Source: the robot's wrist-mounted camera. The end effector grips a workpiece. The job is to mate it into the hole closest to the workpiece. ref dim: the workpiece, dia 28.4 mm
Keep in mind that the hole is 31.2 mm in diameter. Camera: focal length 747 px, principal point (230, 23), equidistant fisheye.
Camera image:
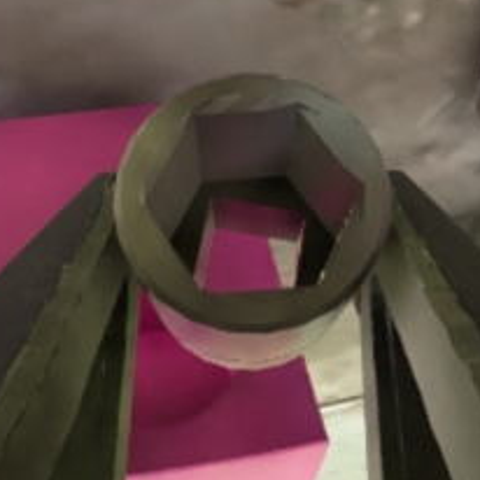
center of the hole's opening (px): (149, 346)
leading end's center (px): (248, 275)
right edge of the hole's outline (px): (239, 343)
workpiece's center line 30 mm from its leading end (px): (251, 216)
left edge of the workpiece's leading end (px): (152, 279)
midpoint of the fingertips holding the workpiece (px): (251, 209)
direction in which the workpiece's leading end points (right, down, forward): [0.01, 0.53, 0.85]

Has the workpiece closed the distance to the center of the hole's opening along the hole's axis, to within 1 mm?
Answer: no
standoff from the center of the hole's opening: 25.3 mm
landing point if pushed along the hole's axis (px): (242, 352)

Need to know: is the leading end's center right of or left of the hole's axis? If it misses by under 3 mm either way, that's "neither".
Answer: right

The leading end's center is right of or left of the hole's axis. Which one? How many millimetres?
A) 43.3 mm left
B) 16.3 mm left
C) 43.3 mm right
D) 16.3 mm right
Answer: D

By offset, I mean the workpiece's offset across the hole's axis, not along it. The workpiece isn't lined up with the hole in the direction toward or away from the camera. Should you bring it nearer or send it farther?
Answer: Farther

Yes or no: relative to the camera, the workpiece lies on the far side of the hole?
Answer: No

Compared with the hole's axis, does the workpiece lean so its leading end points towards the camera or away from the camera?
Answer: away

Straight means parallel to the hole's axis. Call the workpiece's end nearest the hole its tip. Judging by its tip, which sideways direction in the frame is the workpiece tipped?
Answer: Right
